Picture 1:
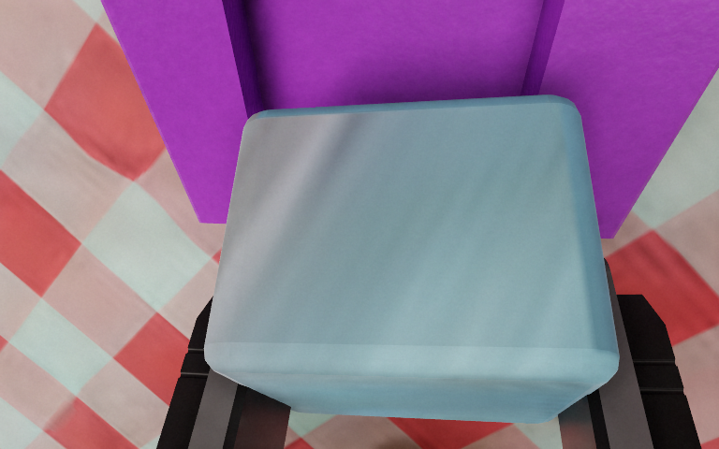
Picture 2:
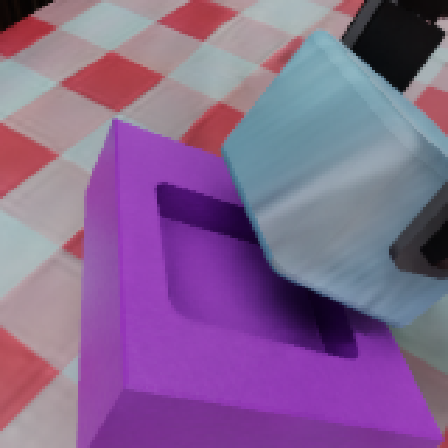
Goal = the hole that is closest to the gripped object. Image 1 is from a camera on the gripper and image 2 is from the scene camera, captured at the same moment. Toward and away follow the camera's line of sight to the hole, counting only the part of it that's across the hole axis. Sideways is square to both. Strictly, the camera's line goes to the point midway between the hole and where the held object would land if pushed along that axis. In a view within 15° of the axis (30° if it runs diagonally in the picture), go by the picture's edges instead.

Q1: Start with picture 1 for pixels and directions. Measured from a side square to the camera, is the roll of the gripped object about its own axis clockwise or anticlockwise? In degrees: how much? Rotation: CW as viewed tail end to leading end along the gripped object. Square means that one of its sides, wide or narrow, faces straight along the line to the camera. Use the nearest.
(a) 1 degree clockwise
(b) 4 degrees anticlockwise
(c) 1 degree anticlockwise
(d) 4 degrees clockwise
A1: b
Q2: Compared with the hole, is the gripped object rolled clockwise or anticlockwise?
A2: anticlockwise
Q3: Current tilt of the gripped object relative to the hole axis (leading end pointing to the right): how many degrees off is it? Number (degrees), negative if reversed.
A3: 0
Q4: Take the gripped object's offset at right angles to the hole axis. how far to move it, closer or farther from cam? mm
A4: closer, 12.7 mm
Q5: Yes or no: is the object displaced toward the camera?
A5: No
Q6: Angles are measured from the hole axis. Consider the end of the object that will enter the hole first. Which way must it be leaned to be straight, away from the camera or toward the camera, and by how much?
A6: Away from the camera, 11°
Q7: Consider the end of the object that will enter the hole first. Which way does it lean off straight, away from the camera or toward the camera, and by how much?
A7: Toward the camera, 11°
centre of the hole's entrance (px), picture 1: (386, 100)
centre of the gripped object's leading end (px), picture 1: (411, 184)
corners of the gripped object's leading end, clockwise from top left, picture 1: (232, 104), (587, 85), (533, 238), (310, 241)
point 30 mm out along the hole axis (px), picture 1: (378, 232)
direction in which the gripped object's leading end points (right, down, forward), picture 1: [0.05, -0.90, 0.43]
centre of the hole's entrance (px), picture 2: (257, 265)
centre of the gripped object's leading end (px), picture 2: (309, 239)
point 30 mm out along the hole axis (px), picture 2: (320, 174)
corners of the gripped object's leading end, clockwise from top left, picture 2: (213, 144), (334, 213), (408, 336), (271, 280)
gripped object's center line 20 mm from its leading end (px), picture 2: (364, 186)
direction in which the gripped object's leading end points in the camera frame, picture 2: [-0.60, 0.64, 0.48]
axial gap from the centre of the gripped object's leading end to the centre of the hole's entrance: 9.2 mm
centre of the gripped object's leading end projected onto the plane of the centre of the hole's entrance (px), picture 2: (292, 263)
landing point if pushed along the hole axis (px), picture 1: (411, 150)
